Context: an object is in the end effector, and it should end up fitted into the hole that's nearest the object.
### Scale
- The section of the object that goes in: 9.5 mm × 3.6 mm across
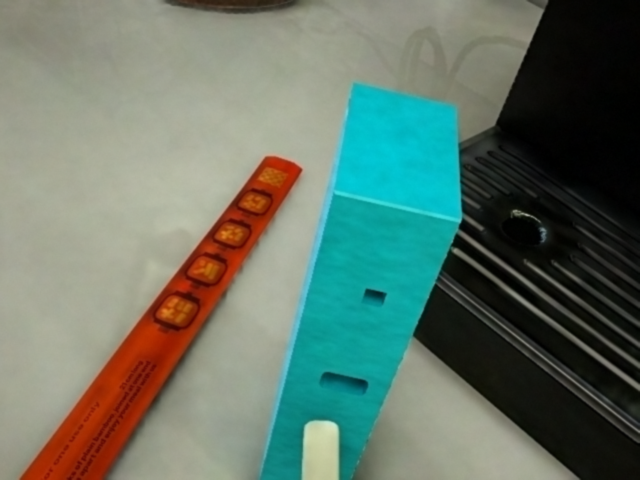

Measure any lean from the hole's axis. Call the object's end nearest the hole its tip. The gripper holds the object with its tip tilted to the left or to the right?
The tip is tilted to the left.

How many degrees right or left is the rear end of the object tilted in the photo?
6° right.

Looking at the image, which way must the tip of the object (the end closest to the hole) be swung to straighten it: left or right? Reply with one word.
right

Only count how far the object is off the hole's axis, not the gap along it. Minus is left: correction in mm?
4.6 mm

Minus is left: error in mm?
-4.6 mm

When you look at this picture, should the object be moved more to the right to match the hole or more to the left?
right

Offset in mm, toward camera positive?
-1.1 mm

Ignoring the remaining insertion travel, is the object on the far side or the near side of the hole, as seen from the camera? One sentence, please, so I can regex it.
It is on the far side.

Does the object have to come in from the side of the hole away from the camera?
Yes

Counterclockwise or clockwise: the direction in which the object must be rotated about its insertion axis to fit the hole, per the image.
clockwise

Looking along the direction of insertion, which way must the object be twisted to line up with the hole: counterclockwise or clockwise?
clockwise
